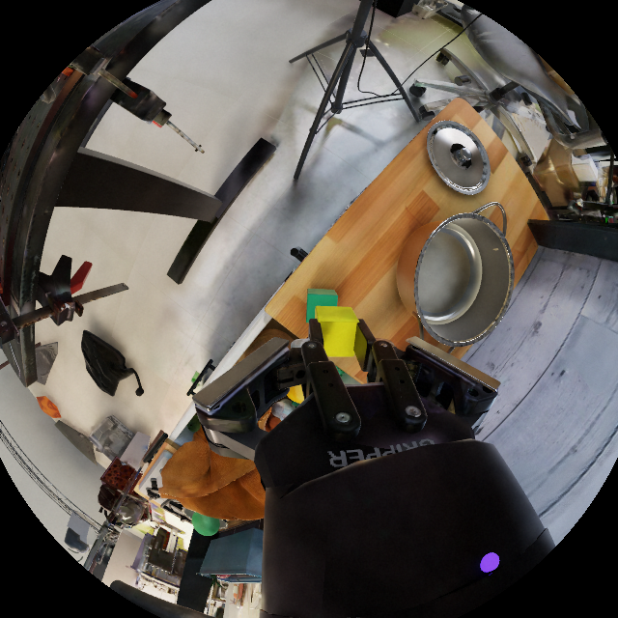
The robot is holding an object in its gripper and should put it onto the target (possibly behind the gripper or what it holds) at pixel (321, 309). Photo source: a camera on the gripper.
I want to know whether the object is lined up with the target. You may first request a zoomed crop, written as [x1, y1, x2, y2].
[270, 290, 370, 390]
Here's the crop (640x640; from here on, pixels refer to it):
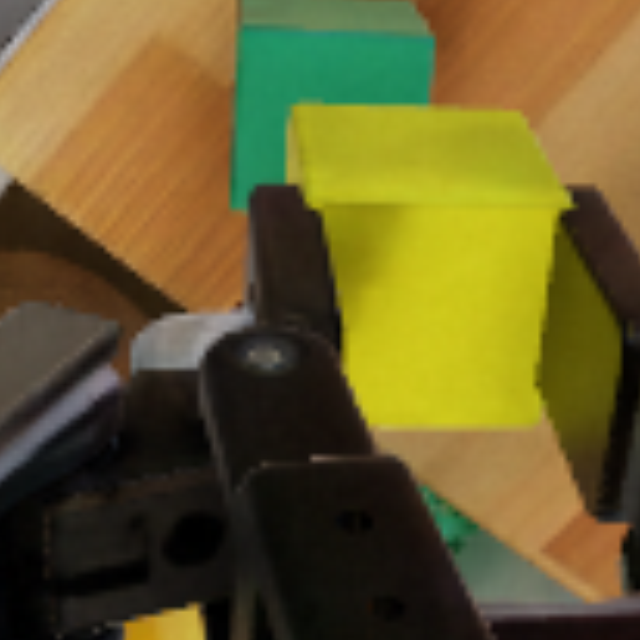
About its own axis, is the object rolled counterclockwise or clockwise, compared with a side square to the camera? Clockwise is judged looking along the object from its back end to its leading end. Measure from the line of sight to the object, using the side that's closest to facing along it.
clockwise
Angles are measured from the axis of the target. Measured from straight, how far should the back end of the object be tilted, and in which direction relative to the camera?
6°, toward the camera
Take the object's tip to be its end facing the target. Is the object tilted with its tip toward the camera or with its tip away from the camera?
It's tilted 6° with its tip toward the camera.
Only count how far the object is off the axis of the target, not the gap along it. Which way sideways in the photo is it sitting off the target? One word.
right
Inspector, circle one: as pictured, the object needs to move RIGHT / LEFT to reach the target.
Left
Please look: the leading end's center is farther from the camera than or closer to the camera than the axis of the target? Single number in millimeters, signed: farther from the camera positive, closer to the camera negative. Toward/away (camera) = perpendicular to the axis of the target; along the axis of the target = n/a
3
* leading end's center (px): [397, 210]
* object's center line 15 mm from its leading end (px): [413, 263]
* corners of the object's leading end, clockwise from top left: [289, 99], [522, 107], [496, 312], [276, 308]
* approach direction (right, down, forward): [-0.01, -0.27, 0.96]
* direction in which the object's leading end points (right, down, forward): [-0.04, -0.36, 0.93]
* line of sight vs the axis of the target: 16°
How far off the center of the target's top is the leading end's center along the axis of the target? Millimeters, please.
Can't tell exactly from this far: probably 20 to 43 mm. A closer look would help.
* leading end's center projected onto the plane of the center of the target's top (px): [372, 131]
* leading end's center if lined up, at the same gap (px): [349, 203]
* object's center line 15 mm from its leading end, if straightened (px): [410, 252]
